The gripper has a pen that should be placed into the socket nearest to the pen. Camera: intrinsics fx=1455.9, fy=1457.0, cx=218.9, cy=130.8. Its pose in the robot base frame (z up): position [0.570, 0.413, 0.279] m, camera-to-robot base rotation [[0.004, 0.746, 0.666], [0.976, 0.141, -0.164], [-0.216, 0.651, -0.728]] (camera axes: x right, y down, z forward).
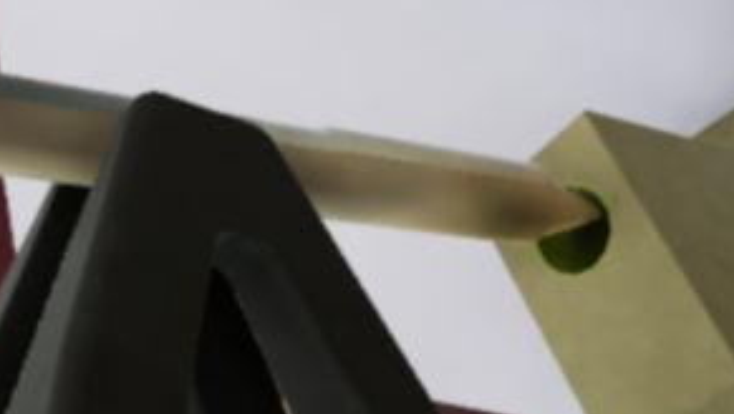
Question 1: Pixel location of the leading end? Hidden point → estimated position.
[597, 214]
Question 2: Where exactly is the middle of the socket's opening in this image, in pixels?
[572, 230]
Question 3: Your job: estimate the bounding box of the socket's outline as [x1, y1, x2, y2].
[536, 186, 610, 274]
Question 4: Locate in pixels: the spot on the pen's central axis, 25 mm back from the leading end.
[454, 193]
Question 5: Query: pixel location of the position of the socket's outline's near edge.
[610, 237]
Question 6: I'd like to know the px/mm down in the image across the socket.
8.1
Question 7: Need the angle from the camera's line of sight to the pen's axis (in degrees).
38
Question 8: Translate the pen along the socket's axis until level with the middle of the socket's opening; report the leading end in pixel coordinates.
[601, 215]
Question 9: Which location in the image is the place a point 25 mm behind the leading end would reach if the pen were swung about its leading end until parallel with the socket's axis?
[465, 189]
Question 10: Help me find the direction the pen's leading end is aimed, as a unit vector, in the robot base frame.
[0.50, 0.69, -0.53]
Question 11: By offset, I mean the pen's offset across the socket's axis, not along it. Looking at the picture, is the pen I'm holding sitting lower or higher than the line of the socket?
higher
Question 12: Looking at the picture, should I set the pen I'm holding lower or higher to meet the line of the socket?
lower
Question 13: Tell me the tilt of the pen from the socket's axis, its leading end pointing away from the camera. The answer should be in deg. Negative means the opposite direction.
-3
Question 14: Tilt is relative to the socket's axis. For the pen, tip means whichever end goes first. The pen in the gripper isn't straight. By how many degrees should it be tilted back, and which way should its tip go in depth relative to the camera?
3°, tip away from the camera
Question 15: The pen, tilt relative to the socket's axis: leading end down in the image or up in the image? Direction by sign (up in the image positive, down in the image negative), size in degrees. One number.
+1
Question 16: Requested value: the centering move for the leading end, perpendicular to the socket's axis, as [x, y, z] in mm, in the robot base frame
[3.3, -2.9, -0.1]
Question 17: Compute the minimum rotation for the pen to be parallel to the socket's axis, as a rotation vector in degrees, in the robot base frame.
[-2, -1, -3]
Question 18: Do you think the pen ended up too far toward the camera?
Yes
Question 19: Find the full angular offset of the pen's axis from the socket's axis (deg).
4
